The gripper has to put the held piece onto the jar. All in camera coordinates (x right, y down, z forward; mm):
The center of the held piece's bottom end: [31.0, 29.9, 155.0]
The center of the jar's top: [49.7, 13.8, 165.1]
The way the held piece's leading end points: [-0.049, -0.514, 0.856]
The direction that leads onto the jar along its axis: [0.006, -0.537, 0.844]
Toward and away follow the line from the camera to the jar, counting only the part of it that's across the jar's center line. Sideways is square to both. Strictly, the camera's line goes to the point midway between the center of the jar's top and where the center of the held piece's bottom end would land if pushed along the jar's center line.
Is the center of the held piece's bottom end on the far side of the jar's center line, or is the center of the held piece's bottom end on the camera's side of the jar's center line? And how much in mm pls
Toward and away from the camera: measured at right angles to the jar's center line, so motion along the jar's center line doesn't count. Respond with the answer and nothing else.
far side, 1.1 mm
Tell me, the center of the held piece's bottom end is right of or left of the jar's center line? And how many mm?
left, 20.3 mm
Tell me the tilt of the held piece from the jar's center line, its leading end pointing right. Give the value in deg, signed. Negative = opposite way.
-3
